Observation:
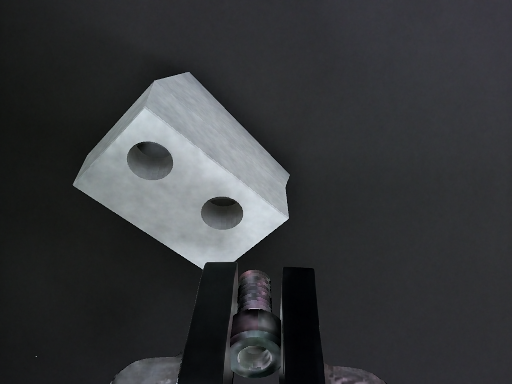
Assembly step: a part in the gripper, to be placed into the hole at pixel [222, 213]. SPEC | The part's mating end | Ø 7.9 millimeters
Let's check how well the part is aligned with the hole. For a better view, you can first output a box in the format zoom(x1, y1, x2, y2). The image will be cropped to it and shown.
zoom(140, 134, 390, 384)
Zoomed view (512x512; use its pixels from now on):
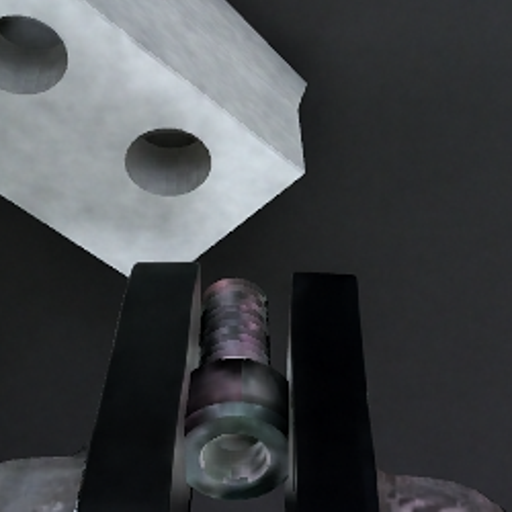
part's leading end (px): (234, 305)
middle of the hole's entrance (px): (168, 163)
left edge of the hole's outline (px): (124, 162)
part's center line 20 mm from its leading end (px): (234, 432)
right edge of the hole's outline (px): (211, 163)
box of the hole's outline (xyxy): [124, 128, 211, 196]
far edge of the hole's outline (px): (168, 196)
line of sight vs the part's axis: 38°
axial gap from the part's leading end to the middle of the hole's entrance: 21.8 mm
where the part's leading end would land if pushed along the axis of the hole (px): (231, 186)
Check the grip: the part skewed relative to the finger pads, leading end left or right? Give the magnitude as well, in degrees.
left, 2°
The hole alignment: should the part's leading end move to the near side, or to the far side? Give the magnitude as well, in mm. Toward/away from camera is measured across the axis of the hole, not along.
near side, 3.9 mm
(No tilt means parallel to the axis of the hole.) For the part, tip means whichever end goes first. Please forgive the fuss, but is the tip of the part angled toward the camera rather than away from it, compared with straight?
No
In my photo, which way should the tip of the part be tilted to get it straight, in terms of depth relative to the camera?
Toward the camera
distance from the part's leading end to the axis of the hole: 9.3 mm
